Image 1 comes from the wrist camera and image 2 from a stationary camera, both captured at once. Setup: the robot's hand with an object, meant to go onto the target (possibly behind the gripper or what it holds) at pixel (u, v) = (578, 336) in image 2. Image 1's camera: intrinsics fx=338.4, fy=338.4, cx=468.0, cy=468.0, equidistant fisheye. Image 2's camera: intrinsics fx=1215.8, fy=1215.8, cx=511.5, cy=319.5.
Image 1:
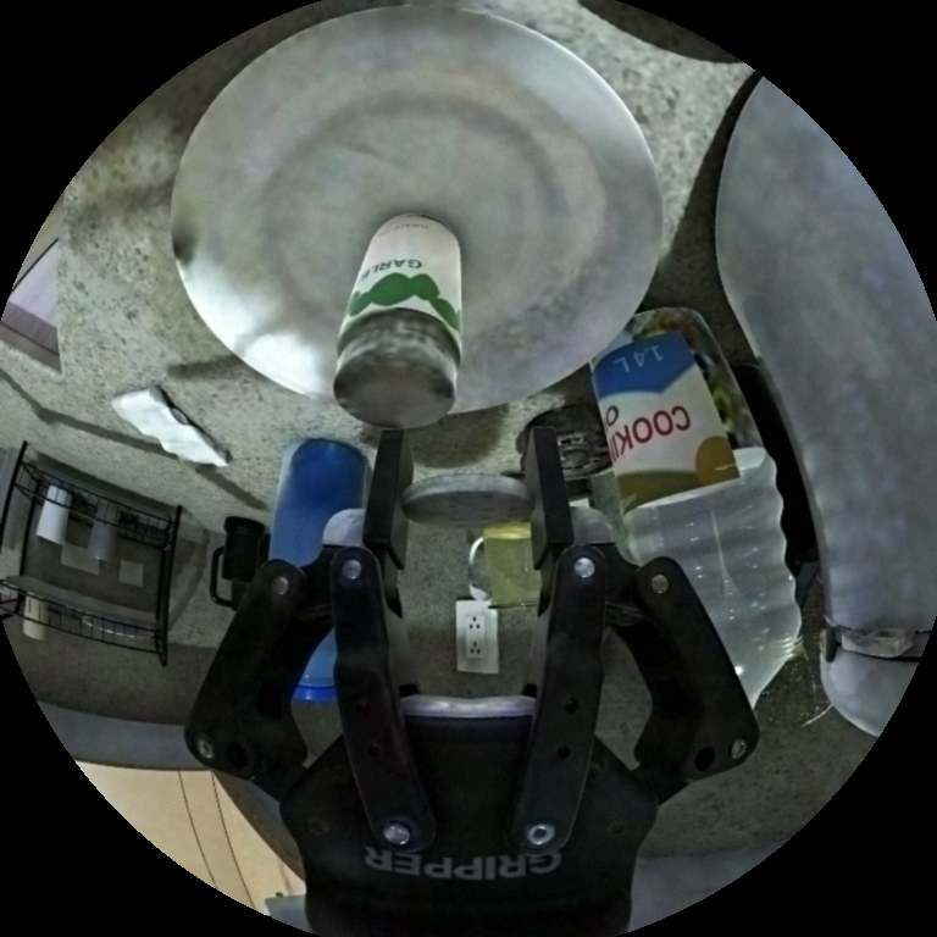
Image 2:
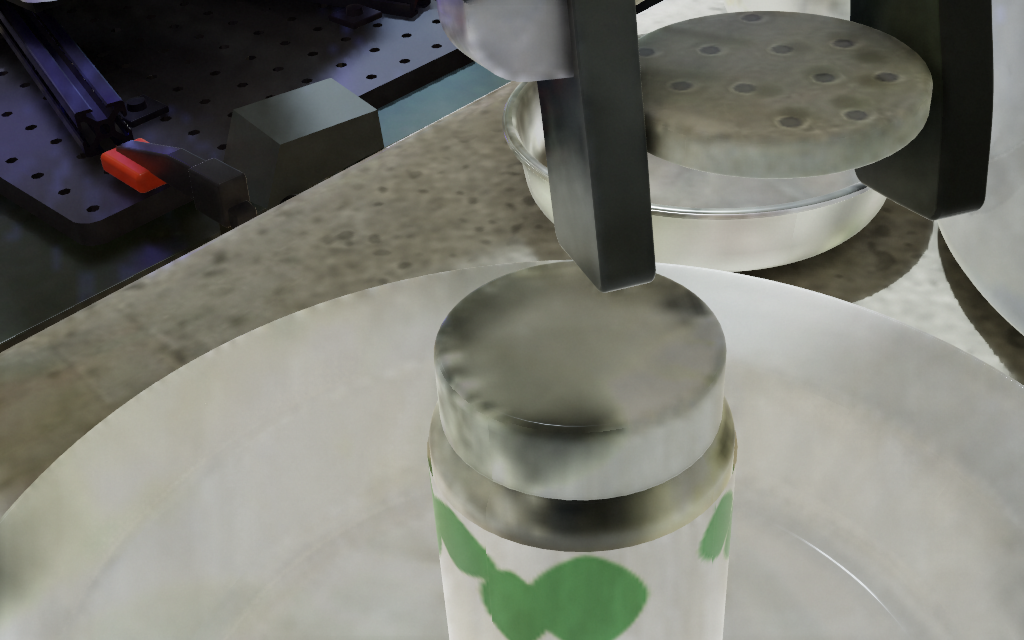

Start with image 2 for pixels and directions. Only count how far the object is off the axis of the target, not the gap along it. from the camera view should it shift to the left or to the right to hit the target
to the left
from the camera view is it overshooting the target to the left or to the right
to the right
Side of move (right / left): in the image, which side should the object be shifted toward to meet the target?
Left
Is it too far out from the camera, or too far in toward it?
Too far out from the camera, 5 mm.
